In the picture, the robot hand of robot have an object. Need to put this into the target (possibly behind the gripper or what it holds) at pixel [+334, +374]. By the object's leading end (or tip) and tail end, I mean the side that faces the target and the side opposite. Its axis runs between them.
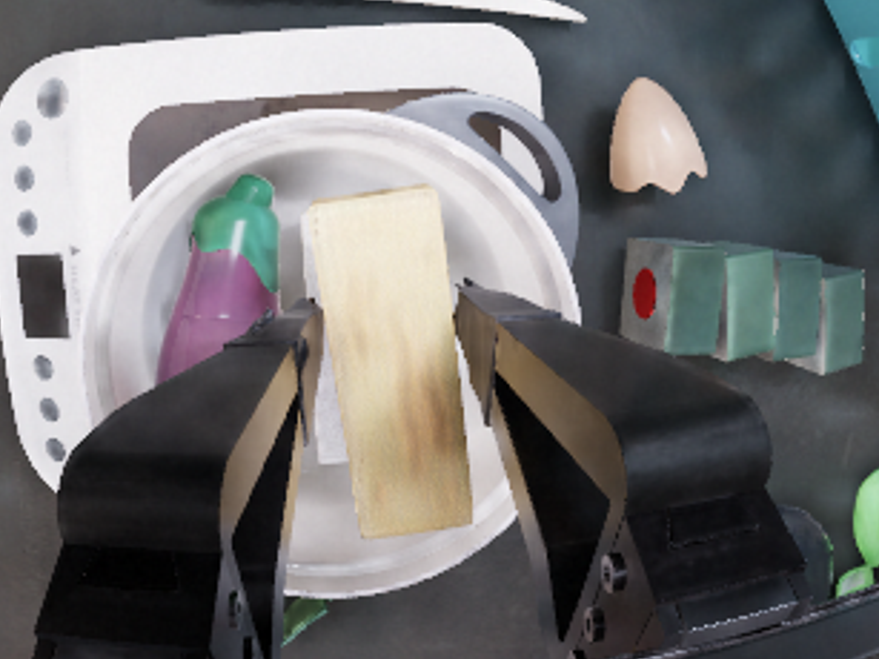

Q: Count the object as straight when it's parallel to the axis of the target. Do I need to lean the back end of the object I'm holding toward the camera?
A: Yes.
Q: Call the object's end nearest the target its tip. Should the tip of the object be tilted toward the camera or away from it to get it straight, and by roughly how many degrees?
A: Away from the camera, 4.4°
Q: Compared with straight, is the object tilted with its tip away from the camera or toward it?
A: It's tilted with its tip toward the camera.
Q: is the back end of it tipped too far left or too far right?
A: left
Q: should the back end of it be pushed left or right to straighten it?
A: right
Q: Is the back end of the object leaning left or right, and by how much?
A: Left, 4.8°
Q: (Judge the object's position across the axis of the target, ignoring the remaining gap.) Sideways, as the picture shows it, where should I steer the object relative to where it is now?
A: Further left
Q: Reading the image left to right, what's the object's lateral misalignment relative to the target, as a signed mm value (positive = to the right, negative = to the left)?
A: +13.4 mm
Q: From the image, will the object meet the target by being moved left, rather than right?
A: Yes
